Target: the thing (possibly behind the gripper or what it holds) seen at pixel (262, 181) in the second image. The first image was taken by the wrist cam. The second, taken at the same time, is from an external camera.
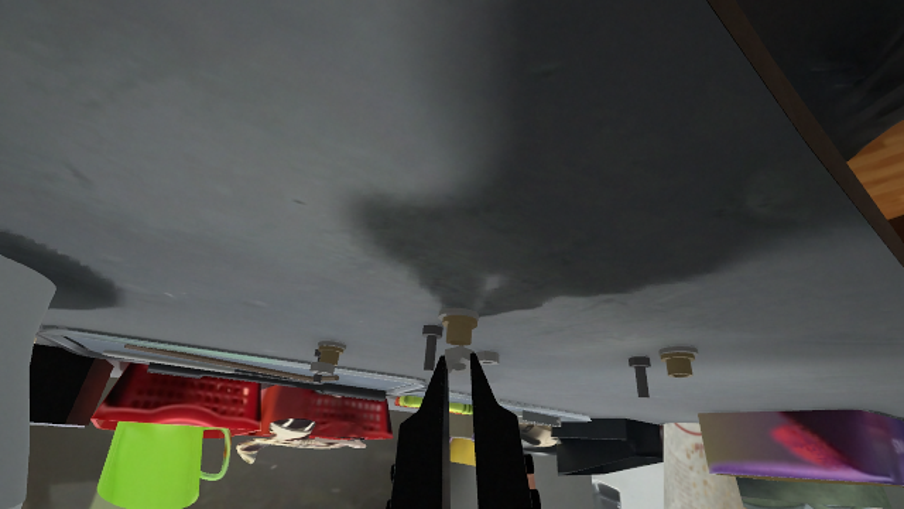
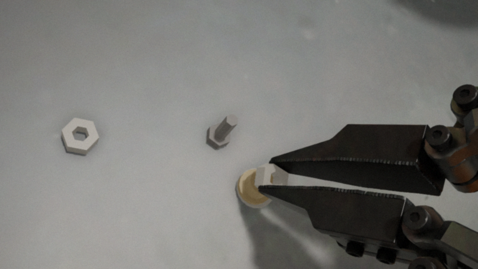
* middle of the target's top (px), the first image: (458, 342)
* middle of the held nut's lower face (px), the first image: (458, 355)
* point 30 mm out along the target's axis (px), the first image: (452, 426)
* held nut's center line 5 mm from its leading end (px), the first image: (459, 366)
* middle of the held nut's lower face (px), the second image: (267, 178)
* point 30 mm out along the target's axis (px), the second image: (297, 157)
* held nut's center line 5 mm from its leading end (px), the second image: (276, 178)
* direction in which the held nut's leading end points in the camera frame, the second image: [-0.58, 0.07, 0.81]
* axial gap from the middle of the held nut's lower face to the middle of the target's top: 0.5 cm
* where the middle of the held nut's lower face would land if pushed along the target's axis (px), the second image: (262, 182)
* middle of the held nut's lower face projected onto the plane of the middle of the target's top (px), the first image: (459, 342)
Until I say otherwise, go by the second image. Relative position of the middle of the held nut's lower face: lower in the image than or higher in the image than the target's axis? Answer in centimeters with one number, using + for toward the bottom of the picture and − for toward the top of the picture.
0.0
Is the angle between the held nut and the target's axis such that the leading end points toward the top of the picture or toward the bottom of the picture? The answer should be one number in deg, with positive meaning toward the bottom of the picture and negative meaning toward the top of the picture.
-13.5
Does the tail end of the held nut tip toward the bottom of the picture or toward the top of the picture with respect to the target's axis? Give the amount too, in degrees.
13.5° down
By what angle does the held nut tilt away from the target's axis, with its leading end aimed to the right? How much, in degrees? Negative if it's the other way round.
-16.4
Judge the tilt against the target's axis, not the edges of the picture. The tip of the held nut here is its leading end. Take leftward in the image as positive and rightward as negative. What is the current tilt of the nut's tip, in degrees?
16.4°
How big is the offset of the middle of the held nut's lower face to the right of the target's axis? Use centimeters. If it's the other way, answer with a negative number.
0.0
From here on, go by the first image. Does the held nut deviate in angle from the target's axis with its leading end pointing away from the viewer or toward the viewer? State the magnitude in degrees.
20.8° away
